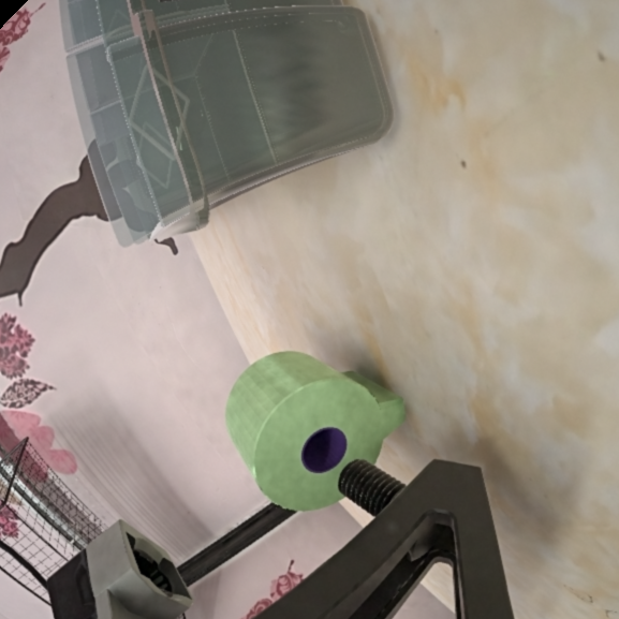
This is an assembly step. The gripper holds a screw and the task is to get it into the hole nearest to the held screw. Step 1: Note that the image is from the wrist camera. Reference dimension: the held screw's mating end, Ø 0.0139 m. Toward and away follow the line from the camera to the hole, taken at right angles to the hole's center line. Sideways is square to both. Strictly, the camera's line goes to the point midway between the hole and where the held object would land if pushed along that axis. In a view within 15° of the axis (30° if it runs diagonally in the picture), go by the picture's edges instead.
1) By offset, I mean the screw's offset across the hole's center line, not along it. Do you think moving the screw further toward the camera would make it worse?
No
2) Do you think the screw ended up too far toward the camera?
No
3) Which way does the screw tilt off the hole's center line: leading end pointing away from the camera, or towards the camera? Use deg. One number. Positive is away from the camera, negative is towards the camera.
-11
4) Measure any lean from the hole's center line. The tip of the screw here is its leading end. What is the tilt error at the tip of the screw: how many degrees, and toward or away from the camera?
11° toward the camera
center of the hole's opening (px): (324, 450)
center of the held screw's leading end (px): (350, 475)
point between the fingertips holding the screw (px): (454, 502)
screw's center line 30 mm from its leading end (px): (423, 523)
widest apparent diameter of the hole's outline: 47 px
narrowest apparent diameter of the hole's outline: 36 px
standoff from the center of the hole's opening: 12.3 mm
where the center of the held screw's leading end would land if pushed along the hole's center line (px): (331, 458)
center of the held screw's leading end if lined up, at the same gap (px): (343, 468)
